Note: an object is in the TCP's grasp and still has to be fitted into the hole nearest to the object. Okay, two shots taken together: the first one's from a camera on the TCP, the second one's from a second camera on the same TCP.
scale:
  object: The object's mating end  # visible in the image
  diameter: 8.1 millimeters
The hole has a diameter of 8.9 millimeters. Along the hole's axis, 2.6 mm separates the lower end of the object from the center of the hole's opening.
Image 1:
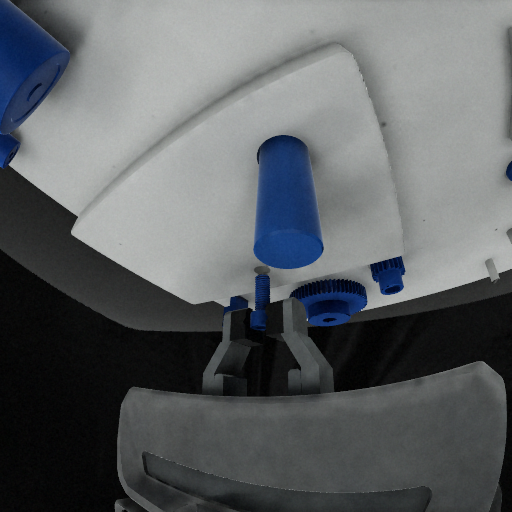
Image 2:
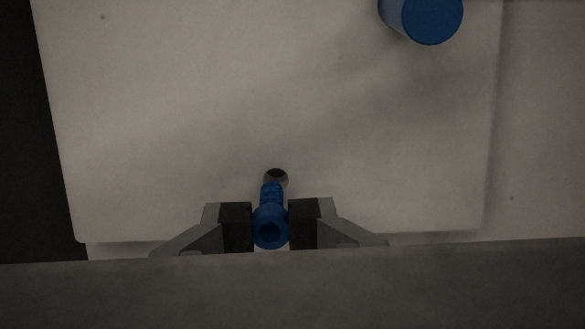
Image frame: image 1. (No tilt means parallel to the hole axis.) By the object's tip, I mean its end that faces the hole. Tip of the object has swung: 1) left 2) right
1
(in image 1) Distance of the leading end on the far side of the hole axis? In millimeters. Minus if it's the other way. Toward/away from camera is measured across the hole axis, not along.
+3.4
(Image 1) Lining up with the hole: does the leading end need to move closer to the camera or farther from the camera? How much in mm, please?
3.4 mm closer
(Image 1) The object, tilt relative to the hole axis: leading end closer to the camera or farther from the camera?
Closer
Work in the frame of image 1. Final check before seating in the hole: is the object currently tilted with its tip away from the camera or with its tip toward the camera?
It is tilted with its tip 3° toward the camera.
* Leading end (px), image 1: [262, 277]
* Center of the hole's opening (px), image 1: [262, 270]
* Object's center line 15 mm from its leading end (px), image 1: [262, 303]
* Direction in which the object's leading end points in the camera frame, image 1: [0.00, -0.87, 0.49]
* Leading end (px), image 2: [272, 191]
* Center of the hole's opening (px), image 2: [275, 180]
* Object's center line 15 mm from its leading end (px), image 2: [271, 211]
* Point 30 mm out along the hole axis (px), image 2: [274, 216]
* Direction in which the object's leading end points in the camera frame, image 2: [-0.01, -0.41, 0.91]
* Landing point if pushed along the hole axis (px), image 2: [272, 188]
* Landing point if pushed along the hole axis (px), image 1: [262, 273]
